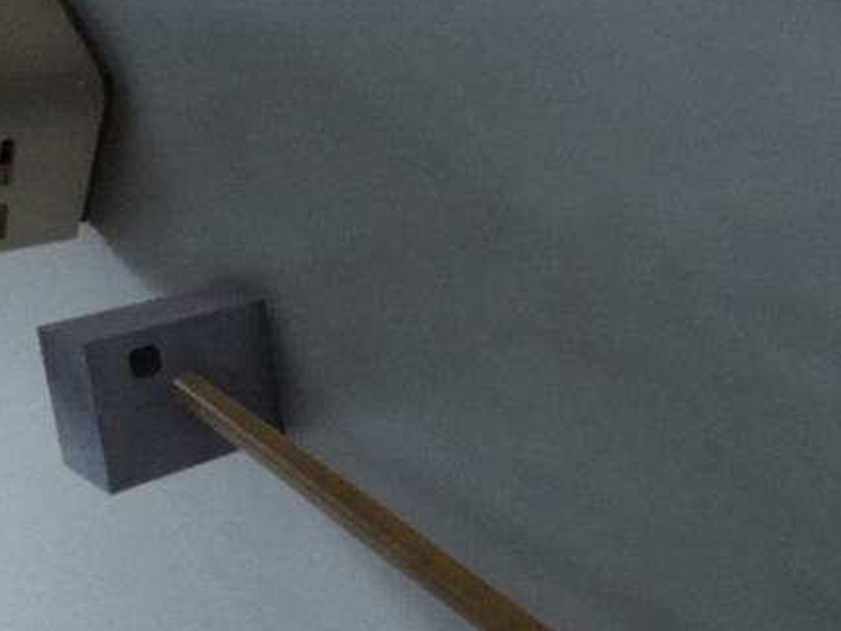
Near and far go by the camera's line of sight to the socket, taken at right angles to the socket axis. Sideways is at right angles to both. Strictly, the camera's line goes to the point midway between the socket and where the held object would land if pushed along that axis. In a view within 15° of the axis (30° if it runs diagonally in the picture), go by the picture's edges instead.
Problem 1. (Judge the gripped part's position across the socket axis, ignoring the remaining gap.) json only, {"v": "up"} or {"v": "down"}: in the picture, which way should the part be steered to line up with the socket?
{"v": "up"}

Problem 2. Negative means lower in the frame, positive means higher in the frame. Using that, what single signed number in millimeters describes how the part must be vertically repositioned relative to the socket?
+2.0 mm

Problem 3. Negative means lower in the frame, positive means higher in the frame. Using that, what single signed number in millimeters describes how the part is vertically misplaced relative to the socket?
-2.0 mm

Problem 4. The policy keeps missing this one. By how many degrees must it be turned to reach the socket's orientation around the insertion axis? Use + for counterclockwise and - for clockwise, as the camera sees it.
-8.3°

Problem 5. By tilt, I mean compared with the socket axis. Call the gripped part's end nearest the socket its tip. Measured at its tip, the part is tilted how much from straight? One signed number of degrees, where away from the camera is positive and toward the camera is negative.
+2.1°

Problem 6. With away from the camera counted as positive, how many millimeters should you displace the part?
-6.1 mm

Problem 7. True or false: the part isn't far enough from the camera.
False

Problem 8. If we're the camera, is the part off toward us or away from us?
away from us

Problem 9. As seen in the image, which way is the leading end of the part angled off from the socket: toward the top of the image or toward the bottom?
top

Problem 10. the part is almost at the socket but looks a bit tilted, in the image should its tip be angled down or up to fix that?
its tip should be angled down.
